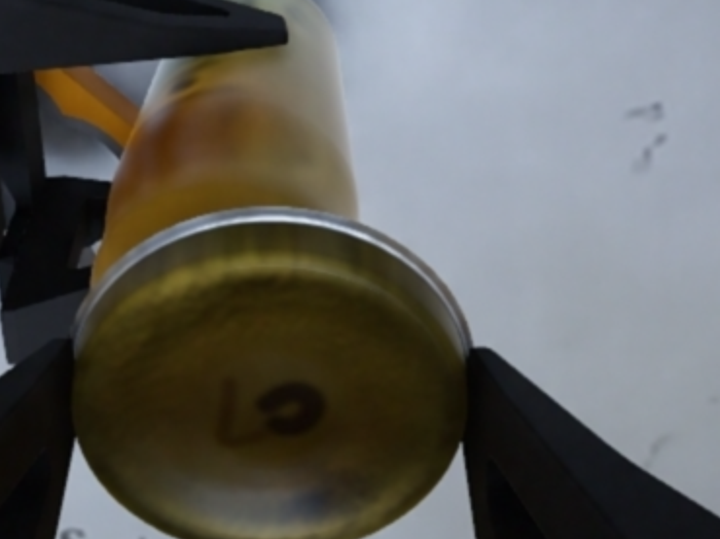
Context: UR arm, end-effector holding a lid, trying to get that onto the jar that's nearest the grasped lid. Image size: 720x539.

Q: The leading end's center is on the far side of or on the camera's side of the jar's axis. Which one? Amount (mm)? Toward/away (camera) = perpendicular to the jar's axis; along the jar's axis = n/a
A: 15.4 mm to the camera's side
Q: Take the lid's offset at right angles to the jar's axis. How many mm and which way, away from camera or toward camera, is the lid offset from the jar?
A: 15.4 mm toward the camera.
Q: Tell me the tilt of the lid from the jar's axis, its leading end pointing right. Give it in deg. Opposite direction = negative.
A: -0.6
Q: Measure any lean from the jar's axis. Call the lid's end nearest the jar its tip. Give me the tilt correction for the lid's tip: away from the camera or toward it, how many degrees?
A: Toward the camera, 1.5°
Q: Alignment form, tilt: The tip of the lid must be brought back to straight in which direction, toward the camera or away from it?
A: The tip must be brought back 1.5° toward the camera.
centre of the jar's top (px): (222, 314)
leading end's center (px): (271, 373)
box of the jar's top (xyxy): [94, 205, 349, 408]
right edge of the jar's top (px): (349, 323)
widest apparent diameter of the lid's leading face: 399 px
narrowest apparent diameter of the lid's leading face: 314 px
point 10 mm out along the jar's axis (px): (217, 351)
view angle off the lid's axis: 42.1 degrees
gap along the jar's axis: 30.8 mm
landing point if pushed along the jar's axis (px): (275, 250)
